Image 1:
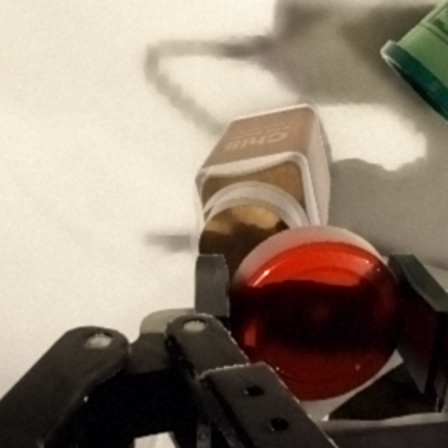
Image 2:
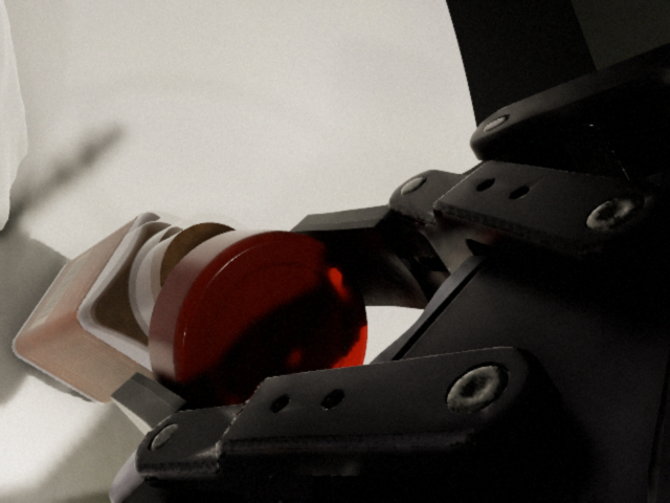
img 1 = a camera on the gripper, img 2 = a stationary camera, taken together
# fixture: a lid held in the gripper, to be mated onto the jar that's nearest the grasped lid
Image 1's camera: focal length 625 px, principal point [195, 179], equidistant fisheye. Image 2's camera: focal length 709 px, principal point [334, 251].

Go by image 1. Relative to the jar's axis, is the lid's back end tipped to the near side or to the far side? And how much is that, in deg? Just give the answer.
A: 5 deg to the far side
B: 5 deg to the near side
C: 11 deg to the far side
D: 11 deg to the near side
D
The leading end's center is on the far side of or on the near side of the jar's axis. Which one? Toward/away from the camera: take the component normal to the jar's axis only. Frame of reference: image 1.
near side
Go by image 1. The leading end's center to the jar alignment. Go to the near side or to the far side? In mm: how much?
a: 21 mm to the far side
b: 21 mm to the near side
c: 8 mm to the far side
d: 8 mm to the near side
c
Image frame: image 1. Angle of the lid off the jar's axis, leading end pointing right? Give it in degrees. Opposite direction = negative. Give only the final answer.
-12
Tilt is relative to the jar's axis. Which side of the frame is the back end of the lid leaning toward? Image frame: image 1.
Right
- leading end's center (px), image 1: [310, 303]
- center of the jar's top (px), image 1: [247, 251]
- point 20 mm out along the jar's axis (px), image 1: [237, 282]
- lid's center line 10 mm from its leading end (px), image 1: [317, 319]
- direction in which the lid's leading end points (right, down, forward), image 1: [0.00, -0.21, 0.98]
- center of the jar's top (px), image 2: [216, 280]
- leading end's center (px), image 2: [247, 332]
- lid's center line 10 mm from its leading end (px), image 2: [269, 338]
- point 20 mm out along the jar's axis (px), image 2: [255, 265]
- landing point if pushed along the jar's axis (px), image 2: [174, 351]
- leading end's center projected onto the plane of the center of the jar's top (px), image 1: [317, 244]
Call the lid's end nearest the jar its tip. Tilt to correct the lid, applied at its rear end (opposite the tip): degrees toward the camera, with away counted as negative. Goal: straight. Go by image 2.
-8°
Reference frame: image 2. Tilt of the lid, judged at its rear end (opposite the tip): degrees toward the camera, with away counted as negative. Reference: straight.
8°
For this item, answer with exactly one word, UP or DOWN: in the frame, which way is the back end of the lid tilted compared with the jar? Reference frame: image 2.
DOWN
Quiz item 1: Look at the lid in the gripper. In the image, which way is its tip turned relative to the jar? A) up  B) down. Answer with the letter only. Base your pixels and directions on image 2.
A
